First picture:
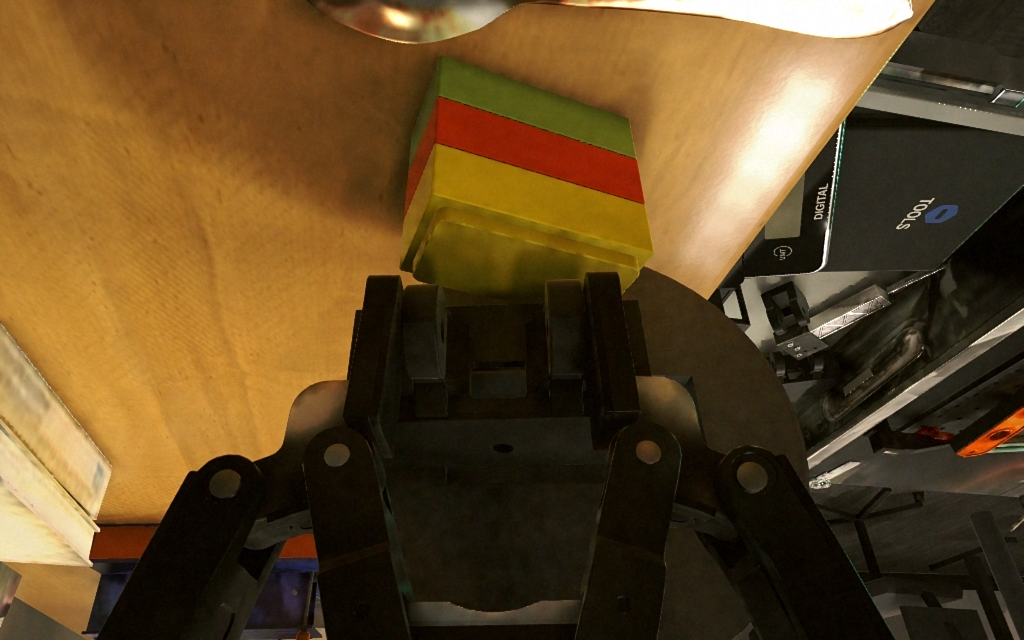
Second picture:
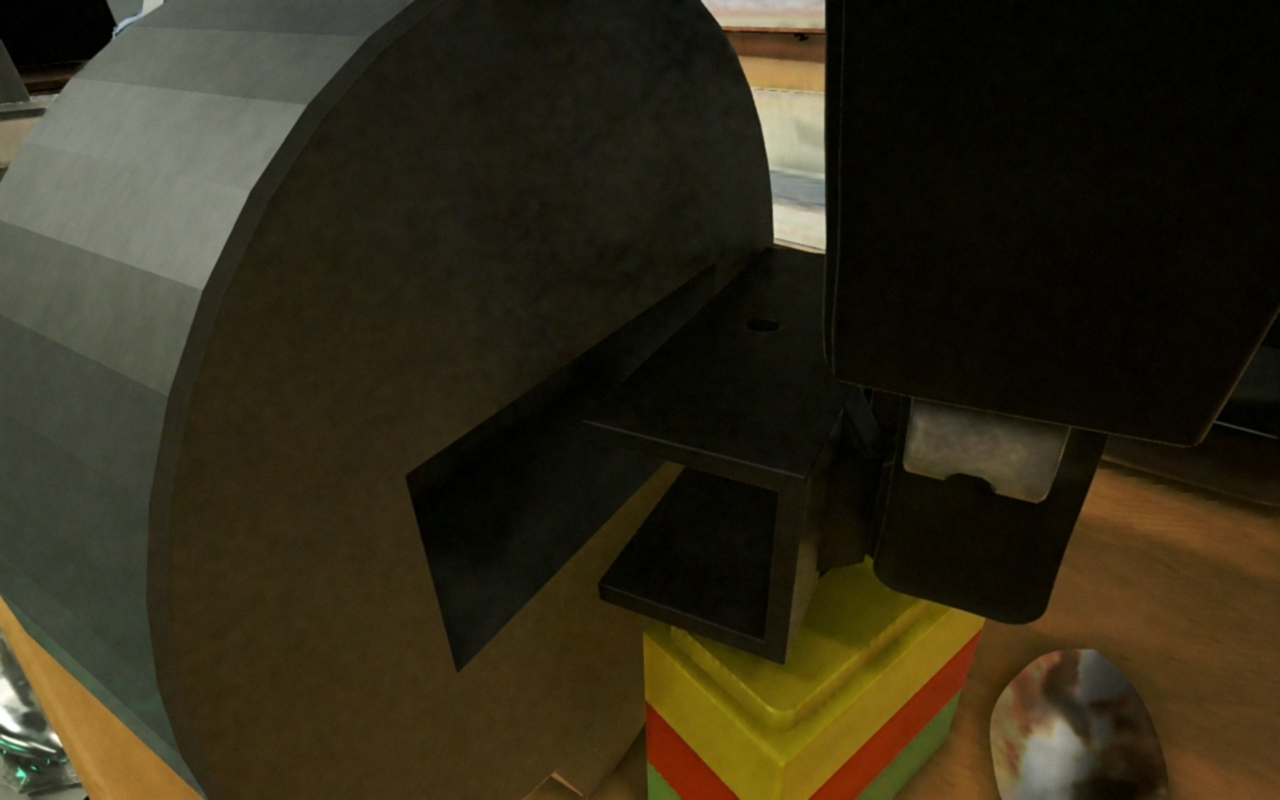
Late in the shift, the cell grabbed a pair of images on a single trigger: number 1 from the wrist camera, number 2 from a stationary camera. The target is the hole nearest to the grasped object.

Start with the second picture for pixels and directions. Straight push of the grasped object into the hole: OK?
No. Tilt the grasped object's rear end 4 degrees down in the image and 5 degrees closer to the camera, pivoting on its leading end. Move the grasped object 11.6 mm down in the image and 19.3 mm closer to the camera. Then push it straight in.

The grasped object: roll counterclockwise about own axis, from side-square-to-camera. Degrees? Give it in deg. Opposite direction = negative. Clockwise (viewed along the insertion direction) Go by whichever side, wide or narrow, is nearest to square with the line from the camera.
34
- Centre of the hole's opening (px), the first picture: (576, 426)
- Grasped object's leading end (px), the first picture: (502, 412)
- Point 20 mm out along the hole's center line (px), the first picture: (587, 394)
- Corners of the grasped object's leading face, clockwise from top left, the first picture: (377, 366), (626, 357), (641, 463), (367, 473)
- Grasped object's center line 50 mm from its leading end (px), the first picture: (493, 315)
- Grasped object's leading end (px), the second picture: (690, 394)
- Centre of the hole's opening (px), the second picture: (605, 435)
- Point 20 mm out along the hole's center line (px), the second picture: (712, 473)
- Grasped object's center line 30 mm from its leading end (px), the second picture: (851, 431)
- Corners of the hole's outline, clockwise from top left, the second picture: (405, 475), (716, 258), (711, 415), (455, 675)
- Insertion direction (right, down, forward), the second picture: [-0.84, -0.26, 0.47]
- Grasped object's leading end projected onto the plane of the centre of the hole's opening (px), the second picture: (673, 389)
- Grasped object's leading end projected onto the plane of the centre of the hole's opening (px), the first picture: (501, 418)

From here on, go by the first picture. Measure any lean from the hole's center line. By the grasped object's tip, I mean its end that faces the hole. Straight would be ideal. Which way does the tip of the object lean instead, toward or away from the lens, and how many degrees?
Away from the lens, 2°

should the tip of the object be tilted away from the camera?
no

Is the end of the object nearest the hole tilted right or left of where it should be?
right

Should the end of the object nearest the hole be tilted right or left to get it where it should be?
left
